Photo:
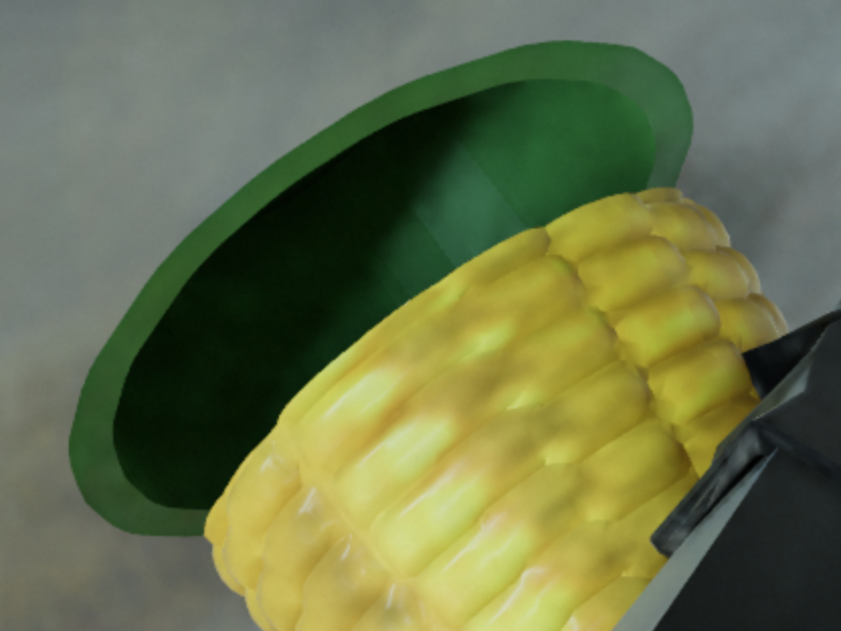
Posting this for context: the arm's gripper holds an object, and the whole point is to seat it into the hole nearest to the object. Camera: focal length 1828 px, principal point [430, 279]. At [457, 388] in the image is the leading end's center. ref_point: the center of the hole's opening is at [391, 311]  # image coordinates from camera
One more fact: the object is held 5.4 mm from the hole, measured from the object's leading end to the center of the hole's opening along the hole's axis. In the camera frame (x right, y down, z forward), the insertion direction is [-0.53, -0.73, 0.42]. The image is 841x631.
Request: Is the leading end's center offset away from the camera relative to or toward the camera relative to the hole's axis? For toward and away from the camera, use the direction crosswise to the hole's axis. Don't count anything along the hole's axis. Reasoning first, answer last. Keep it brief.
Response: Leading end at [457, 388], hole at [391, 311]
Gap along the axis ≈ 5.4 mm
Pushed straight in, it lands at [414, 327]
Its miss has a component of 26.0 px away from the camera
Scale that way ≈ 6.24 px/mm
Offset = 26.0 / 6.24 = 4.2 mm
Answer: away

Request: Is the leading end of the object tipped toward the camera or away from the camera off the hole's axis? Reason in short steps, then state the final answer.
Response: Leading end at [457, 388]
10 mm back along its center line: [544, 509]
If it were straight, that would be at [541, 506]
The difference has a component of 4.4 px away from the camera
At about 4.65 px/mm, that's 4.4 / 4.65 = 0.9 mm
Its tail end leans asin(0.9 / 10) = 5° that way, so its leading end points toward the camera
Answer: toward

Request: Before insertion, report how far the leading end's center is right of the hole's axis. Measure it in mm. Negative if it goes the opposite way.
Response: 0.6

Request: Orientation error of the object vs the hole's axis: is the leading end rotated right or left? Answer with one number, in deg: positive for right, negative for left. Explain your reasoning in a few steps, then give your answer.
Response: Leading end at [457, 388]
10 mm back along its center line: [544, 509]
If it were straight, that would be at [541, 506]
The difference has a component of 1.4 px right
At about 15.58 px/mm, that's 1.4 / 15.58 = 0.1 mm
Its tail end leans asin(0.1 / 10) = 1° that way, so its leading end points left
Answer: -1

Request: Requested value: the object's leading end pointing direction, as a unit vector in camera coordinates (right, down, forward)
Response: [-0.56, -0.76, 0.33]
